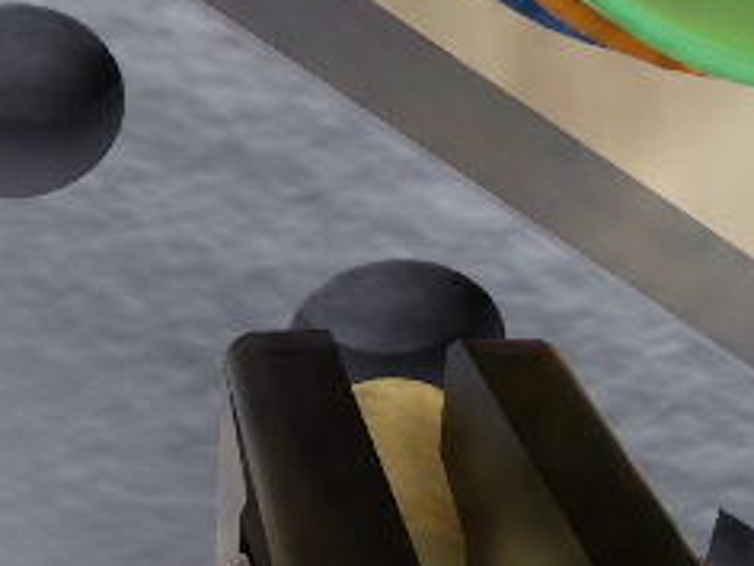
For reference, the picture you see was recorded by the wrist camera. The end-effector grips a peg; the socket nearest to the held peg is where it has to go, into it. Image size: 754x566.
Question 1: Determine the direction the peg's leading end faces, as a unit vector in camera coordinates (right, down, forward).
[0.07, -0.47, 0.88]
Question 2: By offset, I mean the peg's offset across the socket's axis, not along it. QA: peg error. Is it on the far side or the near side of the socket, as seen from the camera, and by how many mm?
Near side, 8.6 mm
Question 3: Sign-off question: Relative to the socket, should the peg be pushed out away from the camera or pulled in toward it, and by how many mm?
Out away from the camera, 8.6 mm
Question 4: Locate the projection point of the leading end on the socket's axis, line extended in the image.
(395, 549)
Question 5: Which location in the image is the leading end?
(379, 450)
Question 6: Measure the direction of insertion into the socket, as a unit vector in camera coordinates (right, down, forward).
[0.13, -0.48, 0.87]
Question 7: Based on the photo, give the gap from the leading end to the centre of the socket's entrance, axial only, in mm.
22.1 mm
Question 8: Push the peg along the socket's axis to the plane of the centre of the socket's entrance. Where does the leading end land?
(379, 257)
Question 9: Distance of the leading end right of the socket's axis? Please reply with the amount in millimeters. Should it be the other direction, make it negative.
-1.1
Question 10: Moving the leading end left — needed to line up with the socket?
No
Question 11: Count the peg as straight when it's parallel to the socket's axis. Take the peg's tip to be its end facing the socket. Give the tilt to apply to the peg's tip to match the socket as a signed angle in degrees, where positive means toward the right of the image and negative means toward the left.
+3°
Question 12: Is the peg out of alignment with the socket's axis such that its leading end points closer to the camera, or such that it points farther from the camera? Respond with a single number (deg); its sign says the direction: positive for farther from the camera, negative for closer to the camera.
1
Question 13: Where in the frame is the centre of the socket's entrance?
(395, 350)
